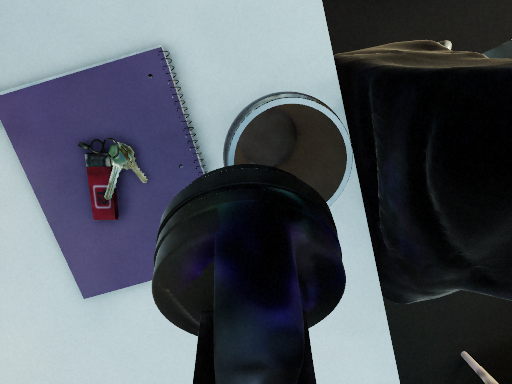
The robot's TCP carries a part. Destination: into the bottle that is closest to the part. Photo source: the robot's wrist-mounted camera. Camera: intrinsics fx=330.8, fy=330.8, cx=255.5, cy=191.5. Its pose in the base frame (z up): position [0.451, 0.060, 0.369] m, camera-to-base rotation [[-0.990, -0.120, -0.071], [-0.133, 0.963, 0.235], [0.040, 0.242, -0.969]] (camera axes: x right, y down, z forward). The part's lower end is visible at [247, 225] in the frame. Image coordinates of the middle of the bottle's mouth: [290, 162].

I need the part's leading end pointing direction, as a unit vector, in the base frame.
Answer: [0.07, -0.42, -0.91]

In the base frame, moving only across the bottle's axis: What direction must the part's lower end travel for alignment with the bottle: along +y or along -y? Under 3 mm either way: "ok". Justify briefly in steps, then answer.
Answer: Move right ≈ 28.0 mm, along [-0.99, -0.13, 0.00]
Move down in the image ≈ -21.0 mm, along [-0.13, 0.99, 0.00]
y: 28.0 × -0.13 + -21.0 × 0.99 = -24.4 mm
Answer: -y

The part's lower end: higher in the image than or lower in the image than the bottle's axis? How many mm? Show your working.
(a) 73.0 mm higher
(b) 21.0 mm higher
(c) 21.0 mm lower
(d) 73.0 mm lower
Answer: Leading end at [247, 225], bottle at [290, 162]
Gap along the axis ≈ 55.4 mm
Pushed straight in, it lands at [245, 195]
Its miss has a component of 33.0 px down in the image
Scale that way ≈ 1.57 px/mm
Offset = 33.0 / 1.57 = 21.0 mm
Answer: c

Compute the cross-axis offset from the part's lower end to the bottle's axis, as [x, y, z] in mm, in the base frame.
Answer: [-24.9, -24.6, 0.0]

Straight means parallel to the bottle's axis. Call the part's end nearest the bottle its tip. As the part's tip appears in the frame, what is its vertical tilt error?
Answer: Tip tilted up

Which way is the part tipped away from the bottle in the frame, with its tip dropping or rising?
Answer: rising

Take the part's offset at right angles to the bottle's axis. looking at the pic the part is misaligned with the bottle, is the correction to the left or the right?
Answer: to the right

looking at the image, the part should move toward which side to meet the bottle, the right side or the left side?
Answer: the right side
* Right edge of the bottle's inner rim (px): [347, 161]
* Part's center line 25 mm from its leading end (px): [249, 268]
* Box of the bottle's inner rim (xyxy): [234, 103, 346, 215]
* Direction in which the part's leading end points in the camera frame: [-0.05, -0.63, 0.77]
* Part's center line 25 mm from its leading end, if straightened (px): [247, 247]
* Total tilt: 25°
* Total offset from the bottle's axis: 35.0 mm
